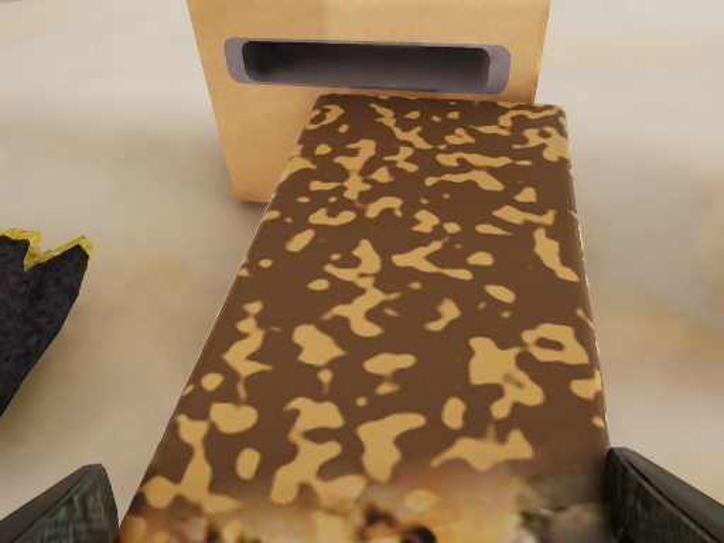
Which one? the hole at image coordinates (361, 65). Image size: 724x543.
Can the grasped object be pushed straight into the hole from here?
No. Shift the grasped object 27.3 mm to the left and 4.8 mm toward the viewer. Then guide it straight in.
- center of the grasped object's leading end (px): (437, 111)
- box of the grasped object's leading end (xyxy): [319, 89, 564, 133]
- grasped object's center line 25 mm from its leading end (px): (429, 155)
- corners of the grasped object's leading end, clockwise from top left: (319, 89), (564, 102), (557, 133), (322, 119)
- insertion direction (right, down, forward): [0.19, -0.69, 0.70]
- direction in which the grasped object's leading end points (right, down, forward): [0.18, -0.70, 0.69]
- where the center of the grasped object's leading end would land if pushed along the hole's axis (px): (439, 104)
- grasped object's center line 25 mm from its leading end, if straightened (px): (429, 154)
